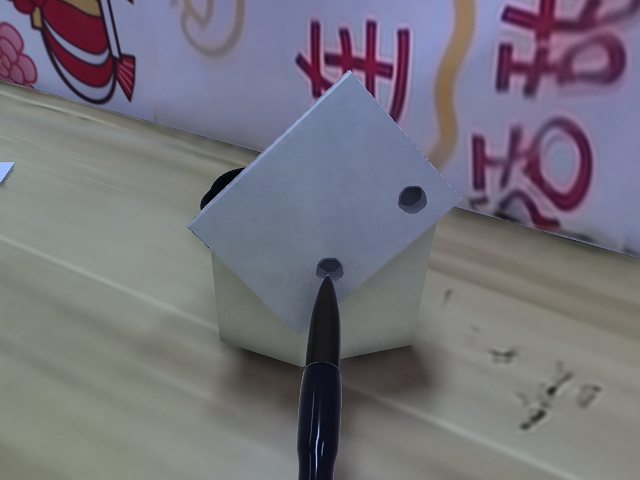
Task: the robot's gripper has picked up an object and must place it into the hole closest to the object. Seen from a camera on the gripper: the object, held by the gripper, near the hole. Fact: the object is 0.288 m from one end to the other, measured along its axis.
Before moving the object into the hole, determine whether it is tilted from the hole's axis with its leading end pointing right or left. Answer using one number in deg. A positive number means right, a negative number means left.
+1
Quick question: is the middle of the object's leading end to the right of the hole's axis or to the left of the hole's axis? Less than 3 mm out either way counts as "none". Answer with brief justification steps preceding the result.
Leading end at (328, 275), hole at (329, 270)
Gap along the axis ≈ 4.6 mm
Pushed straight in, it lands at (328, 269)
Its miss has a component of 1.4 px left
Scale that way ≈ 3.24 px/mm
Offset = 1.4 / 3.24 = 0.4 mm
So: none
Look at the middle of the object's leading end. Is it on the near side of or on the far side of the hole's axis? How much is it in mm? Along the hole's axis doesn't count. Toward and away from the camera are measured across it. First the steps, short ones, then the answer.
Leading end at (328, 275), hole at (329, 270)
Gap along the axis ≈ 4.6 mm
Pushed straight in, it lands at (328, 269)
Its miss has a component of 0.6 px to the near side
Scale that way ≈ 3.04 px/mm
Offset = 0.6 / 3.04 = 0.2 mm
So: Near side, 0.2 mm
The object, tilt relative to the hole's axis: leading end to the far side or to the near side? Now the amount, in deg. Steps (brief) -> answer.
Leading end at (328, 275)
50 mm back along its center line: (318, 425)
If it were straight, that would be at (325, 358)
The difference has a component of 77.3 px to the far side
At about 3.91 px/mm, that's 77.3 / 3.91 = 19.8 mm
Its rear end leans asin(19.8 / 50) = 23° that way, so its leading end points to the near side
So: Near side, 23°
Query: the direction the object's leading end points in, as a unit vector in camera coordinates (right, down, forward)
[0.05, -0.65, 0.76]
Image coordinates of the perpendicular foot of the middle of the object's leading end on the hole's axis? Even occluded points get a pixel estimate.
(329, 275)
